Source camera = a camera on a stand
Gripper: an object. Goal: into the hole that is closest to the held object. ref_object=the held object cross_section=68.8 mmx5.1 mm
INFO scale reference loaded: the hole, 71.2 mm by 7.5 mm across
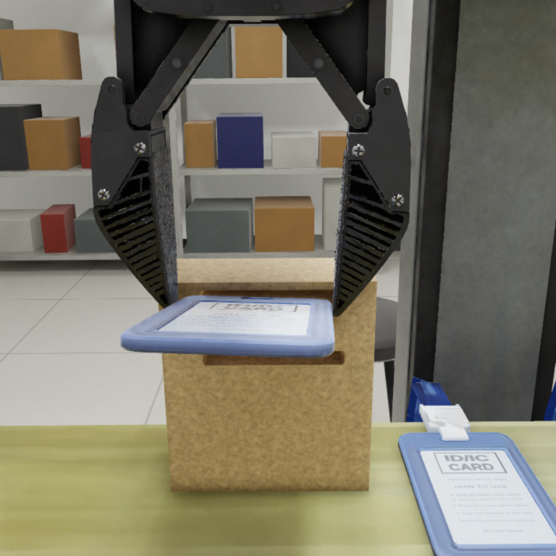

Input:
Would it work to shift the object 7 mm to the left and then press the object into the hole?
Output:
Not yet. That move goes the wrong way. Tilt the object's rear end 4.7° to the right and 12.0° away from the viewer, pivoting on its leading end. Move the object 7 mm to the right. Then push it straight in.

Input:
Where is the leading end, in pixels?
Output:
(258, 301)

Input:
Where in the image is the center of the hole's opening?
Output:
(273, 297)

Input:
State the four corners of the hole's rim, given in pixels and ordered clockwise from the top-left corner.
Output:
(199, 290), (346, 289), (346, 304), (200, 305)

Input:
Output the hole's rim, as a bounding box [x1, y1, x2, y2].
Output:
[199, 289, 346, 305]

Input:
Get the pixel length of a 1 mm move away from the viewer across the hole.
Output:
1.9

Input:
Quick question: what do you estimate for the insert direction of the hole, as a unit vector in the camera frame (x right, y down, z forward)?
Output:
[0.00, -0.30, 0.95]

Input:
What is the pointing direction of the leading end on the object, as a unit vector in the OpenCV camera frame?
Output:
[0.07, -0.09, 0.99]

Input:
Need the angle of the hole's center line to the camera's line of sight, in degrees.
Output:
19.2°

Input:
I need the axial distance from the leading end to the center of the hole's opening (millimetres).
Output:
6 mm

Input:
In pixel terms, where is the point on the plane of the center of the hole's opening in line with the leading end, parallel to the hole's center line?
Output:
(259, 297)

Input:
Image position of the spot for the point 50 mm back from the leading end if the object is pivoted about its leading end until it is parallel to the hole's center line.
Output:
(254, 343)
